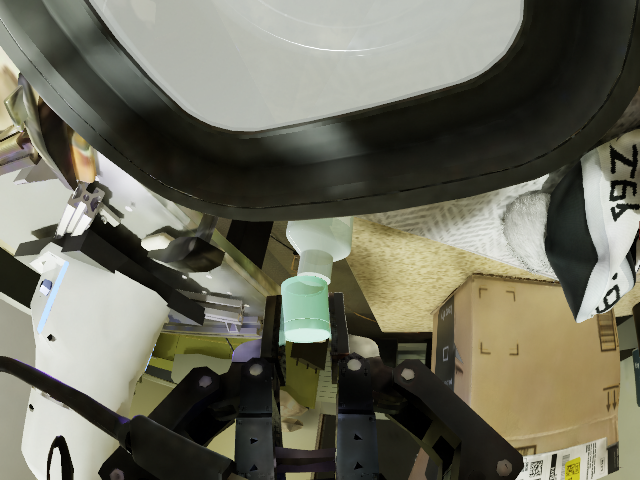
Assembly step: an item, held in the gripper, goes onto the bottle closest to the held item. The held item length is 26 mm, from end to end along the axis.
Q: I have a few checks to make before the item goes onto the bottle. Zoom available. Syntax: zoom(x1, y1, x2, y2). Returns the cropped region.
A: zoom(240, 230, 360, 350)
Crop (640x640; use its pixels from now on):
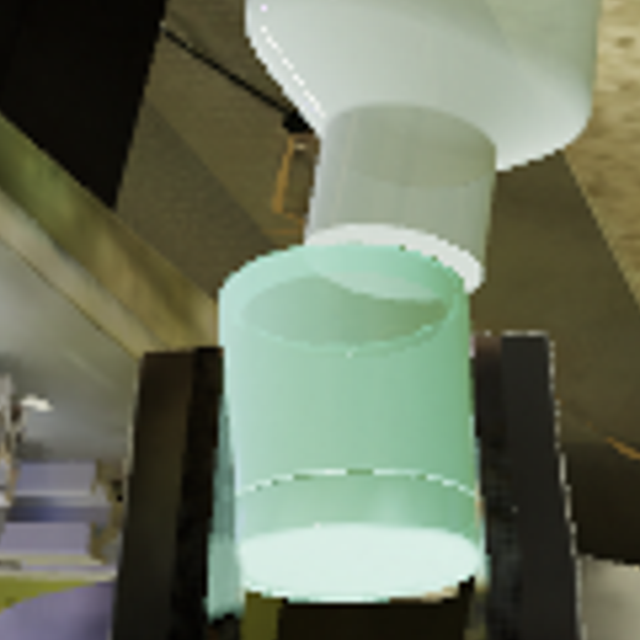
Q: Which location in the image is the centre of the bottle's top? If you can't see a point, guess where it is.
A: (391, 264)
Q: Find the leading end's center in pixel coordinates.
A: (343, 297)
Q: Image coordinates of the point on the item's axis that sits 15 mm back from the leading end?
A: (348, 452)
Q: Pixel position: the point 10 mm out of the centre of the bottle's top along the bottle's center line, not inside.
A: (377, 360)
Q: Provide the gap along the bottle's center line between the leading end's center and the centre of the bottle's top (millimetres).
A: 7.5
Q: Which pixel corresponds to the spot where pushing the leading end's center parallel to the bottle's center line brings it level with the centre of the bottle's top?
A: (355, 223)
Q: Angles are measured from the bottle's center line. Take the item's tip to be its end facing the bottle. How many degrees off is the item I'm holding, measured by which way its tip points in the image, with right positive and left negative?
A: -10°
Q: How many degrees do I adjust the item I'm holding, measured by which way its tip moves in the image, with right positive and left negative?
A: 10°
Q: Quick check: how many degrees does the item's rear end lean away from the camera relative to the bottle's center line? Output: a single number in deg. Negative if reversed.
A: -4
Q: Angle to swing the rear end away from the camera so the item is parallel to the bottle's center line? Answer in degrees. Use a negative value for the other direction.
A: 4
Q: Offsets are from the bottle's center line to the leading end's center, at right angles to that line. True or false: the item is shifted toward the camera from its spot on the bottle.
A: True
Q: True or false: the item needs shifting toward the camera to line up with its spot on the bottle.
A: False
